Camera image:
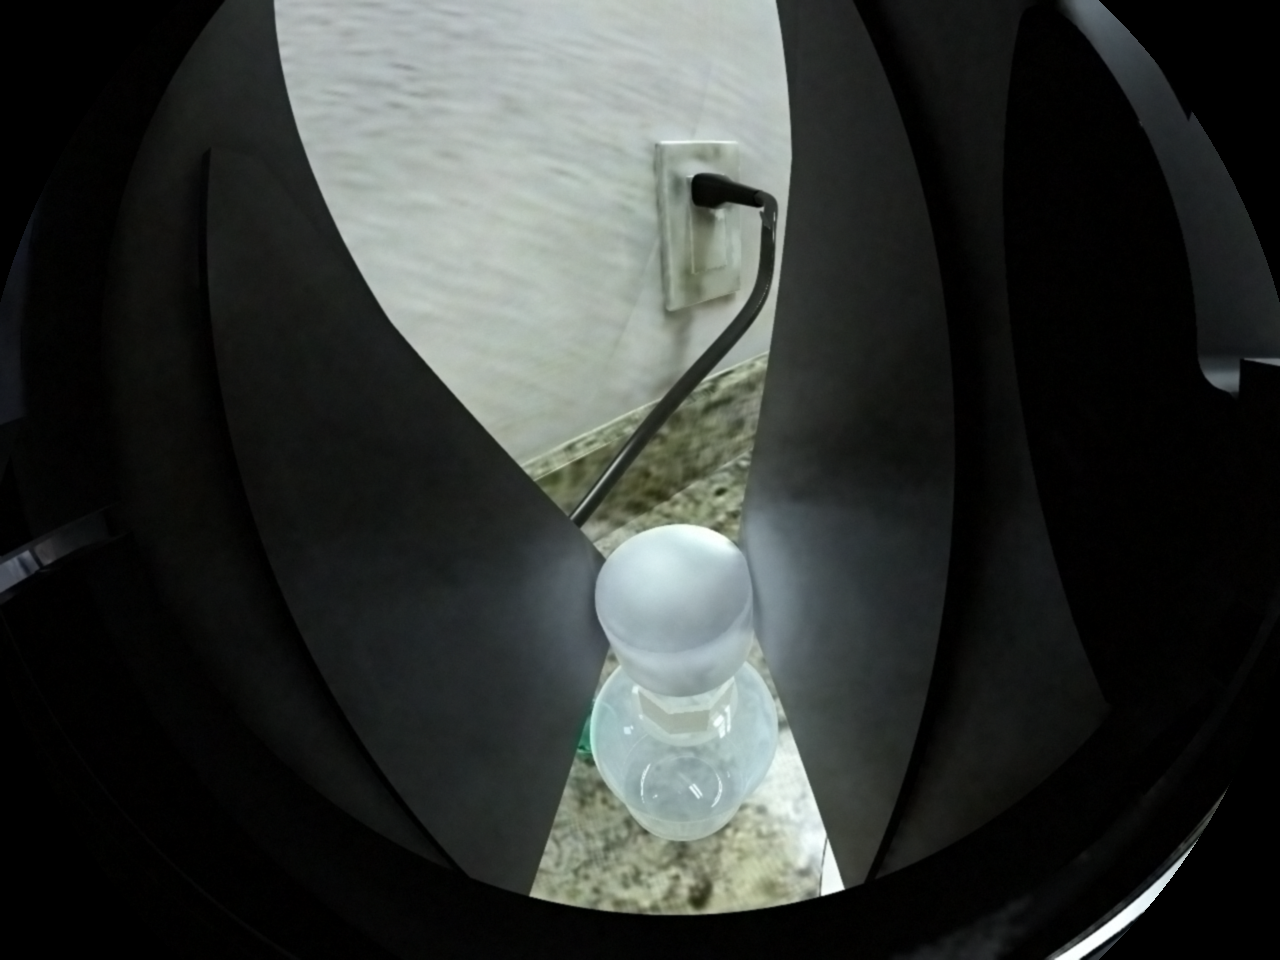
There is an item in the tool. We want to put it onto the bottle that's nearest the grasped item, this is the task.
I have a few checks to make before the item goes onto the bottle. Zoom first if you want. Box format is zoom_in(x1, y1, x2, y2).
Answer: zoom_in(540, 560, 800, 820)
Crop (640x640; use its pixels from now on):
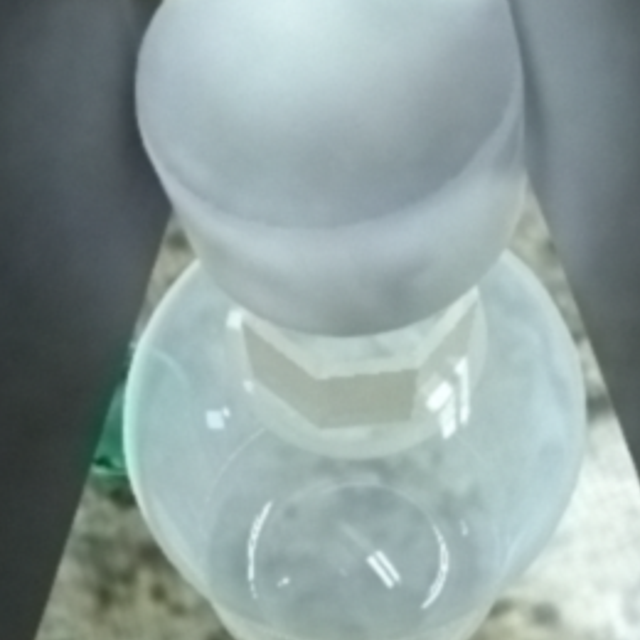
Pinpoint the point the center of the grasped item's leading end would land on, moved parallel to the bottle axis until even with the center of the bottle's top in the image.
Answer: (353, 252)
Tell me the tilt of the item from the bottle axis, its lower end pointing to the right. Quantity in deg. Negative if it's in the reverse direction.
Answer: +6.1
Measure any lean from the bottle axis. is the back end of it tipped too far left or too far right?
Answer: left
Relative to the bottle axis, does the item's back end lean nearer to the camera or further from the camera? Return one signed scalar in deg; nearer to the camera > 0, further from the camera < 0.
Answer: +0.8
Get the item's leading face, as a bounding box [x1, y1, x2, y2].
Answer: [184, 41, 525, 338]
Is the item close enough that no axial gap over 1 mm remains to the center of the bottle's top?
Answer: No
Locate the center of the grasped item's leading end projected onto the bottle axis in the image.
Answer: (354, 195)
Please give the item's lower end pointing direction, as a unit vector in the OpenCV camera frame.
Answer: [0.19, 0.74, 0.65]
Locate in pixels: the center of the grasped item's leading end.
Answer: (352, 179)
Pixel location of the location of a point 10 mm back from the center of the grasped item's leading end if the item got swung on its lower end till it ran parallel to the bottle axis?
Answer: (351, 115)
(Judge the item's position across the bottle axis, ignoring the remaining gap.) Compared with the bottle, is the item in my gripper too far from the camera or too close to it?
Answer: It's too far from the camera.
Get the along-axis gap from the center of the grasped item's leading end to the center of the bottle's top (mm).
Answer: 14.1
